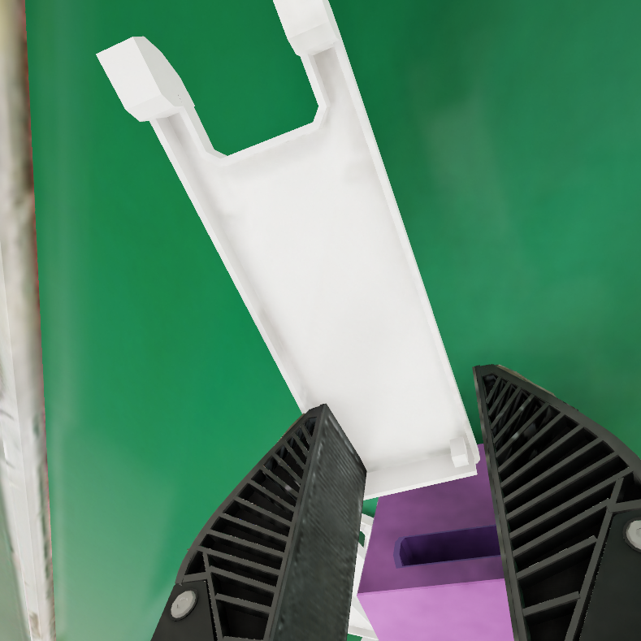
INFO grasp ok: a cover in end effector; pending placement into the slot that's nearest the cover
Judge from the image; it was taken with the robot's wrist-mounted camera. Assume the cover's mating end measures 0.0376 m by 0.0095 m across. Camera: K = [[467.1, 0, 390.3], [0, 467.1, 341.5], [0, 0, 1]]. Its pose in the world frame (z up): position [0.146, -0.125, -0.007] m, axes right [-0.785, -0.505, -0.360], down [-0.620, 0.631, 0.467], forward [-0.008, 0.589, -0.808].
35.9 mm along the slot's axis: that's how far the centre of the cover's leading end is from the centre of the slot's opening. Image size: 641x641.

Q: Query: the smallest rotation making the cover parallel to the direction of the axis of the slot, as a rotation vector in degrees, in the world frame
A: [2, 3, 1]
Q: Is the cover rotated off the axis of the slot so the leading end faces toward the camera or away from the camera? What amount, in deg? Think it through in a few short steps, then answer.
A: Leading end at (410, 476)
50 mm back along its center line: (339, 310)
If it were straight, that would be at (344, 304)
The difference has a component of 3.7 px toward the camera
At about 1.22 px/mm, that's 3.7 / 1.22 = 3.0 mm
Its tail end leans asin(3.0 / 50) = 3° that way, so its leading end points away from the camera
So: away, 3°
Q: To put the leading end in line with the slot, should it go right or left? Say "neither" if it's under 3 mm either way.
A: right
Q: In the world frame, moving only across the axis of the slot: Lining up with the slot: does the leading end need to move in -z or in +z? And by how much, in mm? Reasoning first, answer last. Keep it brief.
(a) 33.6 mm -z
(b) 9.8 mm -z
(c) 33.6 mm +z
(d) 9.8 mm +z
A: Move right ≈ 6.3 mm, along [-0.52, -0.67, -0.53]
Move away from the camera ≈ 7.6 mm, along [0.32, 0.42, -0.85]
z: 6.3 × -0.53 + 7.6 × -0.85 = -9.8 mm
So: b
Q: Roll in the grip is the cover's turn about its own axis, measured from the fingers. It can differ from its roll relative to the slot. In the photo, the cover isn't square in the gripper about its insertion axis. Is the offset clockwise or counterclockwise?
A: Counterclockwise
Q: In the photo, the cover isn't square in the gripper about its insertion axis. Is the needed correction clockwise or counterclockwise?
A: Clockwise
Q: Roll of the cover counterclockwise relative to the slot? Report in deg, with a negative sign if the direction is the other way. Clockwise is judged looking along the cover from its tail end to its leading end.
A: 5
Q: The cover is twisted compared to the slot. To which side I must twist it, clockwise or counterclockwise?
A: Clockwise
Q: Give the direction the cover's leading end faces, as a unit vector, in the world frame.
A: [-0.78, 0.62, -0.06]
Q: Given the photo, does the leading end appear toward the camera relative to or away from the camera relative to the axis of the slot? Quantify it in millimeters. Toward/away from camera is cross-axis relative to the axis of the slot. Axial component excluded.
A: toward, 7.6 mm
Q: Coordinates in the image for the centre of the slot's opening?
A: (459, 544)
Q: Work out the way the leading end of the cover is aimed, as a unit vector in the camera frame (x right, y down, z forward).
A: [0.33, 0.85, 0.42]
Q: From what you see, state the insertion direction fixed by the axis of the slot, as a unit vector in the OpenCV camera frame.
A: [0.31, 0.88, 0.37]
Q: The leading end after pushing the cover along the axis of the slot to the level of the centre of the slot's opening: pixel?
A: (447, 571)
